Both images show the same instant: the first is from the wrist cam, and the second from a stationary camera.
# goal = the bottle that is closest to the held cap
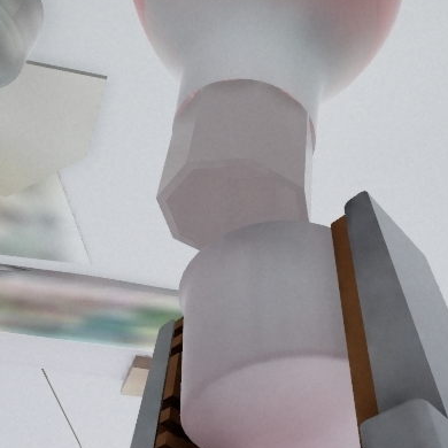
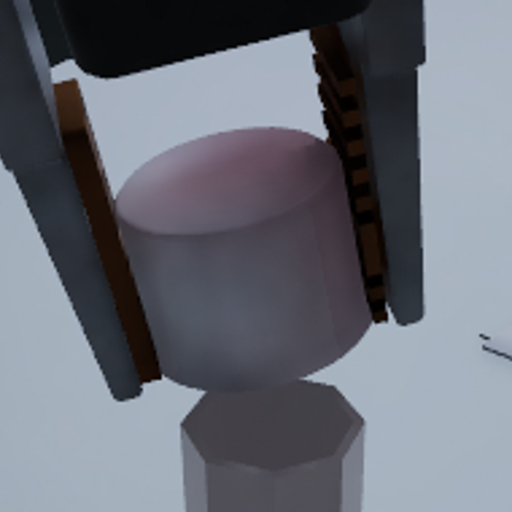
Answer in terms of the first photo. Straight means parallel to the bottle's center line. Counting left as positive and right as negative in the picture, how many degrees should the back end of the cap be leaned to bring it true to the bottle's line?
7°

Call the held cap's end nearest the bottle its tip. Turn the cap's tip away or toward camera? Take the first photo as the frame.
toward

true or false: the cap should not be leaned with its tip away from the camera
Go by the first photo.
true

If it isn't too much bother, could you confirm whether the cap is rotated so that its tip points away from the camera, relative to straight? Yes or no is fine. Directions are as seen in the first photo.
Yes

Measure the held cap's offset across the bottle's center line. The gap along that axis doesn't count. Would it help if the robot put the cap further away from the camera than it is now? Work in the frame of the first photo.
No

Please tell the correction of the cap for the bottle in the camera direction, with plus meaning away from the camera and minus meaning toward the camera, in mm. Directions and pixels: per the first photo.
-9 mm

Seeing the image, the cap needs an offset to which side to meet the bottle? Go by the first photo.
The left

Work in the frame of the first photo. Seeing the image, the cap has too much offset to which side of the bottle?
The right
